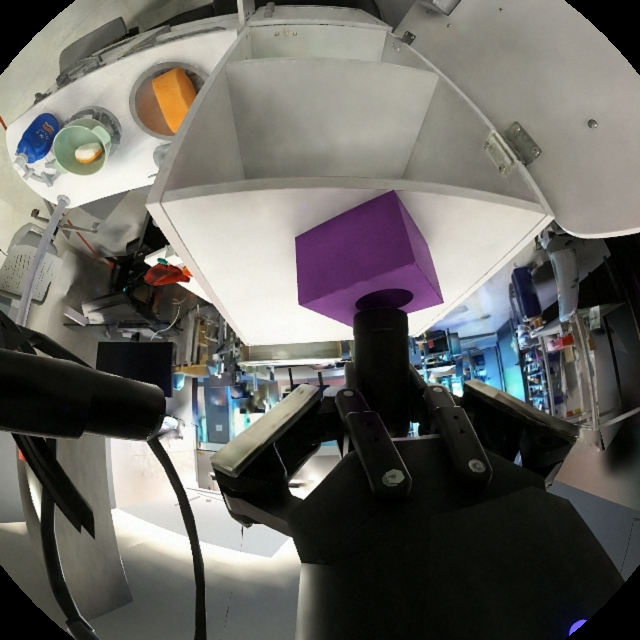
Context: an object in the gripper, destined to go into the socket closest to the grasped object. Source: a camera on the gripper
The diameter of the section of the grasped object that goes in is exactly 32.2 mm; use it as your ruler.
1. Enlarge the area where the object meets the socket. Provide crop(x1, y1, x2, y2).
crop(280, 270, 510, 500)
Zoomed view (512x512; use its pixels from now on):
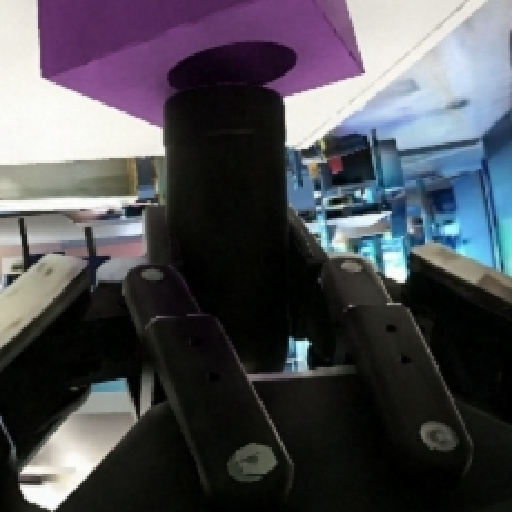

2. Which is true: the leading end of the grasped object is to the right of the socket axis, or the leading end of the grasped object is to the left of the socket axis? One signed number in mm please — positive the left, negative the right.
4

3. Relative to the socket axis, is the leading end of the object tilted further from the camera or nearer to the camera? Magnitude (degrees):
4 degrees nearer

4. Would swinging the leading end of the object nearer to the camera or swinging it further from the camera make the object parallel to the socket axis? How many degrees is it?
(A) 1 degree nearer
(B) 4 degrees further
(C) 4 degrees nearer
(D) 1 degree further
B

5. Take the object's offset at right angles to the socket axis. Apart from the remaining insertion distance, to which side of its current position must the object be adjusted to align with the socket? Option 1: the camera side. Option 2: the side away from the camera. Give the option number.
1

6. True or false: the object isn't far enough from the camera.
False

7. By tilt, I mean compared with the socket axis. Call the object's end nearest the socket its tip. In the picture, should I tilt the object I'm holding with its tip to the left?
Yes

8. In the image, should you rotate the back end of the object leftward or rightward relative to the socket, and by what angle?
Rightward, 6°

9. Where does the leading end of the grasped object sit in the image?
(223, 98)

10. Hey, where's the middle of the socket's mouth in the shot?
(232, 70)

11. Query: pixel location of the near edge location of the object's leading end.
(218, 80)

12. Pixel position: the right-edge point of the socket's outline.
(297, 59)

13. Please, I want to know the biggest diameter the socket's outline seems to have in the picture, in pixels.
132

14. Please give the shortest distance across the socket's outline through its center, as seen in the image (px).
49

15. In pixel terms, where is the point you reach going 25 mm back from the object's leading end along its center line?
(226, 193)

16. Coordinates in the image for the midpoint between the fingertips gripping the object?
(214, 233)

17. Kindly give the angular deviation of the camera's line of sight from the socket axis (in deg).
68

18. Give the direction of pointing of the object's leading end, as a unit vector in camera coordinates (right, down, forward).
[0.01, -0.97, 0.25]

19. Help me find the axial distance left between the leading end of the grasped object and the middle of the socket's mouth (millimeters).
3

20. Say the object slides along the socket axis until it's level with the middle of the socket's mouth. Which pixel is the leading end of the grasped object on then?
(221, 86)

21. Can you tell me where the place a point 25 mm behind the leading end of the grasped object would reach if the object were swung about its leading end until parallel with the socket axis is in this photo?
(237, 191)

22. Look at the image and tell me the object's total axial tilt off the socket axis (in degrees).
7
